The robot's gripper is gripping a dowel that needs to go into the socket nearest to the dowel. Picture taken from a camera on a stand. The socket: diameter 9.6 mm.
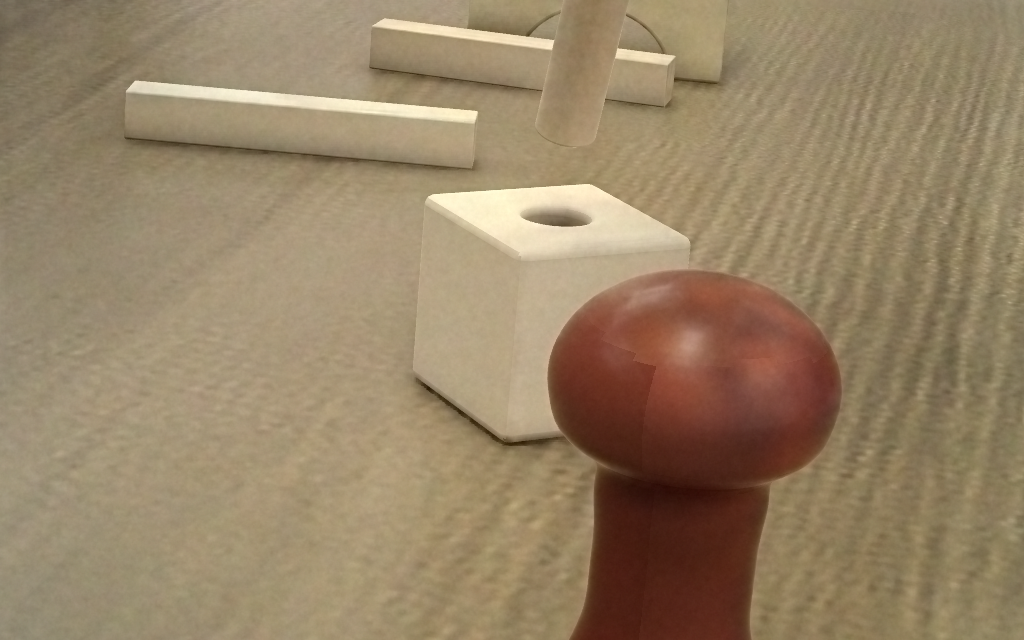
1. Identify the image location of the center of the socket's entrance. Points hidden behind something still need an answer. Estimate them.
(556, 214)

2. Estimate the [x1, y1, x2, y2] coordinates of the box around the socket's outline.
[521, 204, 591, 224]

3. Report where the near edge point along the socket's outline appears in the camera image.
(555, 224)

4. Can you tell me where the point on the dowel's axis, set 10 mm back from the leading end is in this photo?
(579, 71)

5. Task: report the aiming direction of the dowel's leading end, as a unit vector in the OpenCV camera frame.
[-0.19, 0.81, 0.55]

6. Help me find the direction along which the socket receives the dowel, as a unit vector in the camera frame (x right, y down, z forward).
[-0.08, 0.95, 0.31]

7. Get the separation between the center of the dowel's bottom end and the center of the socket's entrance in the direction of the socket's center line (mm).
12.3 mm

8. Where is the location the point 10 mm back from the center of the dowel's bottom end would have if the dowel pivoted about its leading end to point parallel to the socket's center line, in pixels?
(571, 64)

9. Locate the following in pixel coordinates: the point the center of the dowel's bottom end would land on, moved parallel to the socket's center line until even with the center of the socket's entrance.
(557, 215)

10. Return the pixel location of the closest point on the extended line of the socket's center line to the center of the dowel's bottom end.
(563, 131)

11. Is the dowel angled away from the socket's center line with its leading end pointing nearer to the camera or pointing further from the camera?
further

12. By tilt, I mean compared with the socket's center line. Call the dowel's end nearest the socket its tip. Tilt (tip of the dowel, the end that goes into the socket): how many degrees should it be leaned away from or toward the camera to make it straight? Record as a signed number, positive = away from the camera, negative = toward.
-15°

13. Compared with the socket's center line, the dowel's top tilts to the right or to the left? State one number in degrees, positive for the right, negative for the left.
7

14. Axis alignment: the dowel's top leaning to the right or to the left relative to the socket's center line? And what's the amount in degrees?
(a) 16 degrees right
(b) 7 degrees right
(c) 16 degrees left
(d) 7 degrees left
b
